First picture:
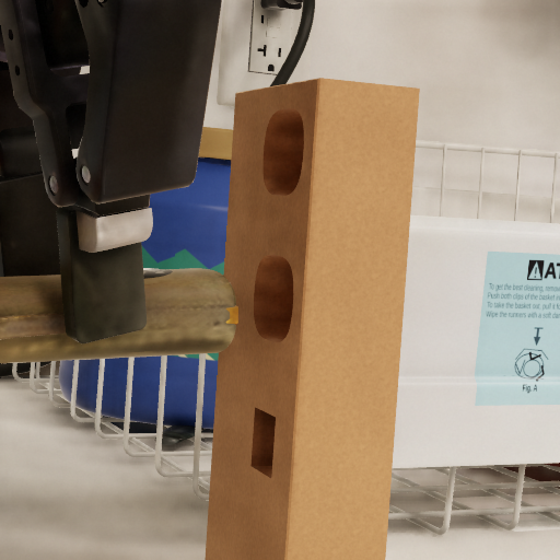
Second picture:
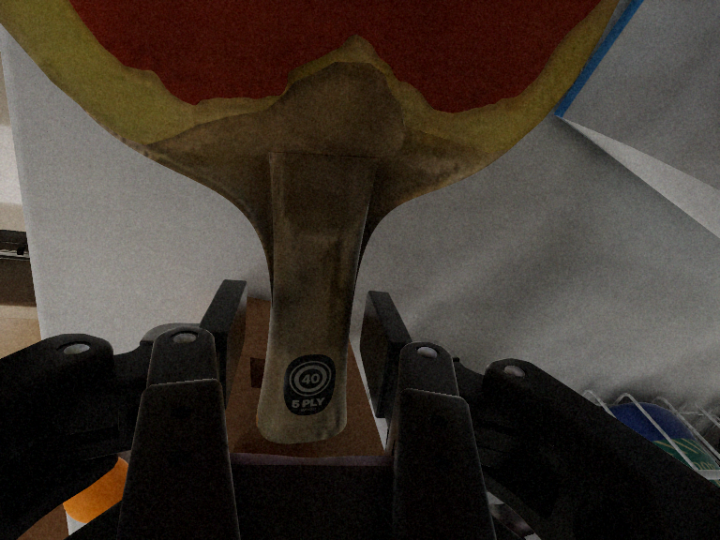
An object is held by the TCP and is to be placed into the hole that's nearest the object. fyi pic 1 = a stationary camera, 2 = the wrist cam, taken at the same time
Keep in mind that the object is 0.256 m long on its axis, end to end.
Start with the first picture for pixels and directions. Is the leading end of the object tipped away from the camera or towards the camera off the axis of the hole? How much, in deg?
away, 15 deg
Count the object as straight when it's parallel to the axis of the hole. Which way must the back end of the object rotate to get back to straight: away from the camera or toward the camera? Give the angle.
Away from the camera, 15°
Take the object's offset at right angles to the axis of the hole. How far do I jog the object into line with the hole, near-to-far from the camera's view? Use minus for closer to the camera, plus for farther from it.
-3.6 mm
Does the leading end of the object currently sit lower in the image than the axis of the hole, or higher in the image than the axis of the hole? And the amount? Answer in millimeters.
lower, 4.5 mm
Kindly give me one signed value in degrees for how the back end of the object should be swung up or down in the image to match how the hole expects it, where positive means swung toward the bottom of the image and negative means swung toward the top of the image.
-4°
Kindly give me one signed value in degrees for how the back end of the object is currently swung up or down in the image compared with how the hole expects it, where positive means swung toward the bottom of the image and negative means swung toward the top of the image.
+4°
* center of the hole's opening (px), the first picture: (272, 298)
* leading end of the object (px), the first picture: (208, 310)
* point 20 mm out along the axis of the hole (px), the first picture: (212, 295)
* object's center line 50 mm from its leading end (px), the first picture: (62, 316)
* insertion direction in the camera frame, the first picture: [0.93, 0.04, 0.36]
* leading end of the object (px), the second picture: (301, 417)
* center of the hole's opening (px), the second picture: (277, 460)
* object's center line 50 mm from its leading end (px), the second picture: (314, 309)
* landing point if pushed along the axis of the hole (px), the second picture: (284, 450)
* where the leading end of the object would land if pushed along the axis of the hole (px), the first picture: (268, 312)
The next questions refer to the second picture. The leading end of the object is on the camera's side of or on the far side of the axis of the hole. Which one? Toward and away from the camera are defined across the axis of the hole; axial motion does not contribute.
far side
